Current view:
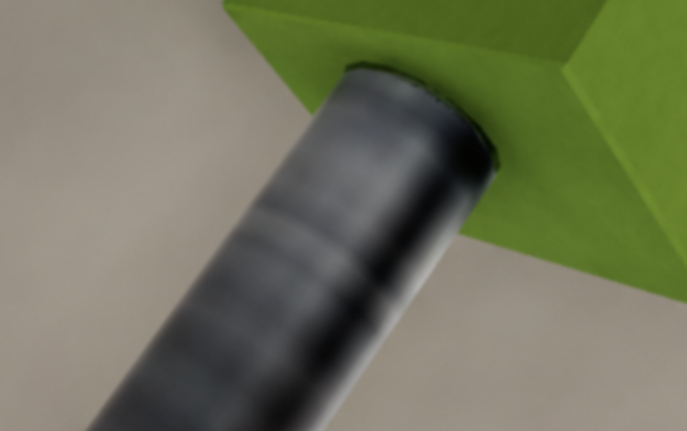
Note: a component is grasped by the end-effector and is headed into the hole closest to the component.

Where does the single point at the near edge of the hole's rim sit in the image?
(439, 91)
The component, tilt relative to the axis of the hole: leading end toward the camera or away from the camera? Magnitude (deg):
0°
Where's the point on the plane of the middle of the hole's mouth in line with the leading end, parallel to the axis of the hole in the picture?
(428, 112)
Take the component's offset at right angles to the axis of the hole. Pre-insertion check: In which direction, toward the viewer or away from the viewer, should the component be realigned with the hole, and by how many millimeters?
Away from the viewer, 3 mm
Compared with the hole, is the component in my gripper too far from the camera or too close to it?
It's too close to the camera.
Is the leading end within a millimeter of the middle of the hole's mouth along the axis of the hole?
Yes
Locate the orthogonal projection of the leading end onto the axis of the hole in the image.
(418, 123)
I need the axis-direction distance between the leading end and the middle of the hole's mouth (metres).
0.000 m
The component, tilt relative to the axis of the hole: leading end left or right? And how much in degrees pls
Right, 1°
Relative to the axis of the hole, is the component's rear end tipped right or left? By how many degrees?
Left, 1°
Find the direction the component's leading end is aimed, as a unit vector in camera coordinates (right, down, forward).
[0.55, -0.75, 0.36]
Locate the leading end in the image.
(427, 114)
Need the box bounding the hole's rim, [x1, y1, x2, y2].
[341, 60, 501, 179]
